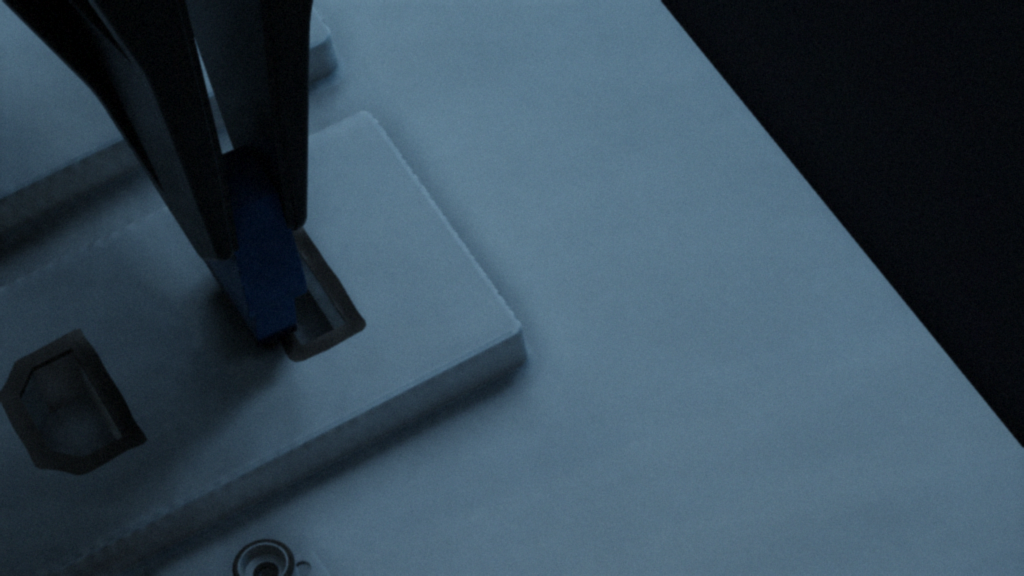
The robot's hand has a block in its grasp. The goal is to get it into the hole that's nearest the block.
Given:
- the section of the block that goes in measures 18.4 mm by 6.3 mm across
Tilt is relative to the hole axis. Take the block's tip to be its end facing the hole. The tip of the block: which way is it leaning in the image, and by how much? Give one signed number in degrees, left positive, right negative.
7°
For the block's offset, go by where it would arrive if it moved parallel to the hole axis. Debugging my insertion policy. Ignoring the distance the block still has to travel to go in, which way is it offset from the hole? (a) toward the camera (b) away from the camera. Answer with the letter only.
a
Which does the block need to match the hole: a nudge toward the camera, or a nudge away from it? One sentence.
It needs a nudge away from the camera.
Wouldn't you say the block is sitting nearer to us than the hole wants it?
Yes
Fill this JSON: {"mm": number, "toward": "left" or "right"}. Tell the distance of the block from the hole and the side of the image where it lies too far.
{"mm": 6, "toward": "left"}
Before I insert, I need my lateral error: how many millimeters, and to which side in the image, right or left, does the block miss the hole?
6 mm, left
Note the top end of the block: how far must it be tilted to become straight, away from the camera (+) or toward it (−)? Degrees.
2°
